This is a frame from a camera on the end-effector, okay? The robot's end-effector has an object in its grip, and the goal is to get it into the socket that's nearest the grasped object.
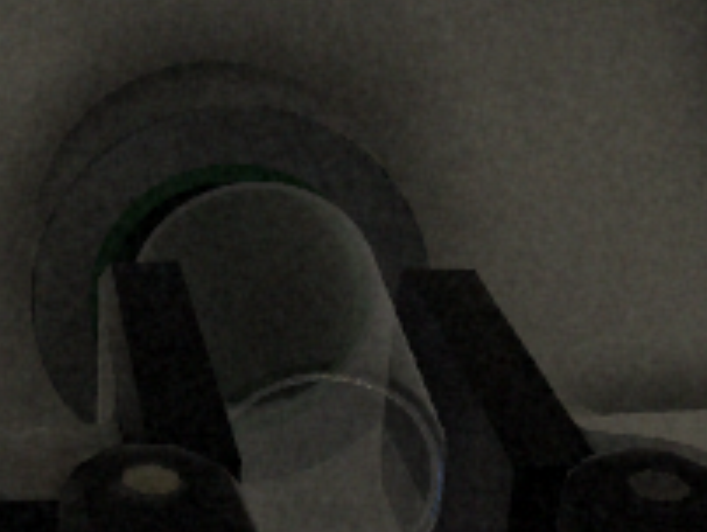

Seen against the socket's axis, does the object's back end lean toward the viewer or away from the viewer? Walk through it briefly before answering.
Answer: If it were straight, the object would be seen about 19° from end-on
It's seen about 27° from end-on
Its back end leans 27 - 19 = 8° away from the viewer, so its leading end points toward the viewer
Answer: away

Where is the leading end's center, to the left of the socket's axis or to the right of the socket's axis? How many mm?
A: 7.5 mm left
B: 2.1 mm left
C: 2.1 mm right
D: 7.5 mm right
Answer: C

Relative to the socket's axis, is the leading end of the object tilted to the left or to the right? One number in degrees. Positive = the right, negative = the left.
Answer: -1

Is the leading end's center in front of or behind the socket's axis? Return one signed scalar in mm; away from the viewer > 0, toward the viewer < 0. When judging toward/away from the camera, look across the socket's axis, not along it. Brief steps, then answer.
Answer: Leading end at (252, 298), socket at (230, 300)
Gap along the axis ≈ 14.4 mm
Pushed straight in, it lands at (238, 255)
Its miss has a component of 40.9 px toward the viewer
Scale that way ≈ 9.34 px/mm
Offset = 40.9 / 9.34 = 4.4 mm
Answer: -4.4
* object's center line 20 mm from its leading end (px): (289, 398)
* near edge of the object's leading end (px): (218, 187)
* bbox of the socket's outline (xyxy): [107, 181, 354, 416]
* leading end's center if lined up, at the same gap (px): (244, 347)
